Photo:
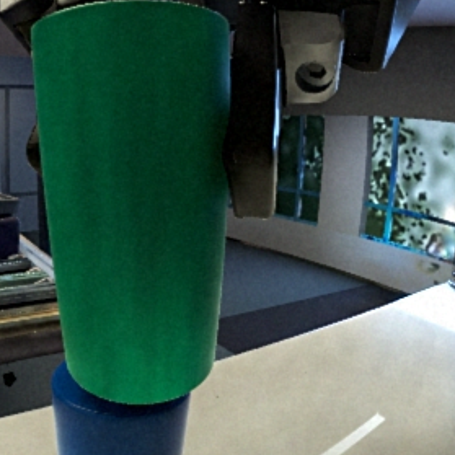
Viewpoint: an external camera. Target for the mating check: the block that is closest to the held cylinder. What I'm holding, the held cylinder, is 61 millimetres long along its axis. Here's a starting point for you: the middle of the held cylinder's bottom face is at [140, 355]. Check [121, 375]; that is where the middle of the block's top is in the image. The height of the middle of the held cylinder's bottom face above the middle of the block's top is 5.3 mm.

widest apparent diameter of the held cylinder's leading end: 147 px
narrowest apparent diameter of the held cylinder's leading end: 88 px
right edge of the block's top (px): [192, 376]
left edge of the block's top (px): [51, 372]
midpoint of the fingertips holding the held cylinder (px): [144, 185]
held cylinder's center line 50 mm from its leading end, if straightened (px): [147, 92]
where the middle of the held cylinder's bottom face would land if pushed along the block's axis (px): [139, 378]
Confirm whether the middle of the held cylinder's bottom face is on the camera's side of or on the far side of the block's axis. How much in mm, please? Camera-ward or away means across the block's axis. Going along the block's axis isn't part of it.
camera's side, 0.9 mm
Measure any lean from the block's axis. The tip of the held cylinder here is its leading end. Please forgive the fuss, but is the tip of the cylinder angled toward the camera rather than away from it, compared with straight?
No
